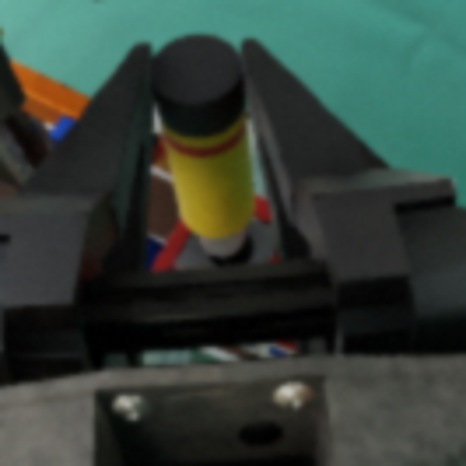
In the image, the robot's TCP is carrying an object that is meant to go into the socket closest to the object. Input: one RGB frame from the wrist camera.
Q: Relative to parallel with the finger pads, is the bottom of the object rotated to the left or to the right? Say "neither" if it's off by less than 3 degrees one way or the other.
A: neither
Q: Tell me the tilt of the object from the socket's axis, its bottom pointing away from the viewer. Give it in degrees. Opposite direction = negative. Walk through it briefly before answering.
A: If it were straight, the object would be seen about 27° from end-on
It's seen about 29° from end-on
Its top leans 29 - 27 = 2° away from the viewer, so its bottom points toward the viewer
=> -2
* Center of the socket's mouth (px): [230, 248]
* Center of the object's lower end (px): [223, 241]
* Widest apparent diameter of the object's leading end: 40 px
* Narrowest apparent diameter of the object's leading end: 35 px
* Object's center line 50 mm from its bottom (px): [208, 149]
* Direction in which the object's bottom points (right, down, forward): [0.05, 0.67, 0.74]
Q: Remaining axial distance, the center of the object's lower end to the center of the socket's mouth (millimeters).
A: Unclear at this size: about 0 to 21 mm. A closer look would settle it.
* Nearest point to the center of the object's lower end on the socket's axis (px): [230, 246]
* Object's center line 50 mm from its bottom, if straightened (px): [209, 156]
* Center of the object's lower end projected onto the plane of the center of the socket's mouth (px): [223, 243]
